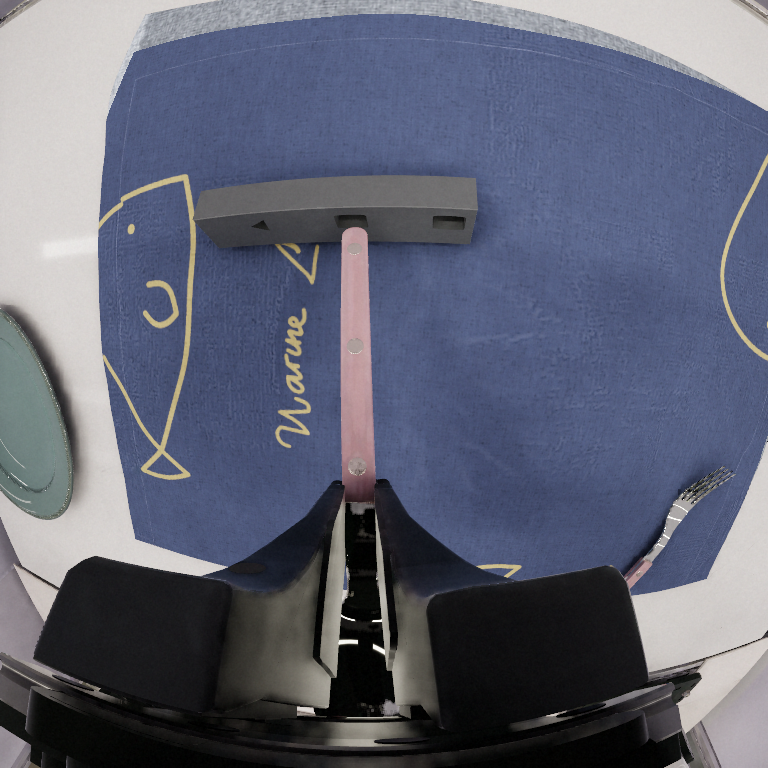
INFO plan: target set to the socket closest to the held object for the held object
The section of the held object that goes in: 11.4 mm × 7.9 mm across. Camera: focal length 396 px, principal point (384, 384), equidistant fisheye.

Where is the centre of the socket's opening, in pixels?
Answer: (351, 221)
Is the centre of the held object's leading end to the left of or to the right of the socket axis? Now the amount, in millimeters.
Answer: 2.2 mm right
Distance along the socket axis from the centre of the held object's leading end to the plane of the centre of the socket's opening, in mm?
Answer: 9.4 mm
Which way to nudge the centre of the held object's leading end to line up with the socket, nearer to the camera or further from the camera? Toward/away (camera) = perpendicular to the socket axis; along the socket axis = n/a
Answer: further
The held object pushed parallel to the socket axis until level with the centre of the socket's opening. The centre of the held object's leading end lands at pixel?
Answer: (356, 214)
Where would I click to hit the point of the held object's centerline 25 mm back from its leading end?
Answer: (355, 276)
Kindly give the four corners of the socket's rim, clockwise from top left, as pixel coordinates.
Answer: (333, 215), (365, 214), (368, 227), (337, 228)
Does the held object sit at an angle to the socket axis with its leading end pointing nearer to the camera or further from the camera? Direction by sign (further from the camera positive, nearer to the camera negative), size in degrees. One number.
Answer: 9
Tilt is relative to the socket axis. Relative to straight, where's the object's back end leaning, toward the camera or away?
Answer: It's leaning toward the camera.
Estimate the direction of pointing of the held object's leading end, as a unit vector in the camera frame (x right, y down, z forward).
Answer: [-0.04, -0.95, 0.31]
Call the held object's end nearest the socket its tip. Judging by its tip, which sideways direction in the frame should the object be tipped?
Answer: Right
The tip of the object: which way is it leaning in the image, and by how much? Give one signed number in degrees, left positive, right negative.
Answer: 4°
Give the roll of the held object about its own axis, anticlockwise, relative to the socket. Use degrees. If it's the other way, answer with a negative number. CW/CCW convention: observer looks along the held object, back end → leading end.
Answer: -6
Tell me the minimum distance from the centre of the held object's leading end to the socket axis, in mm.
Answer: 6.7
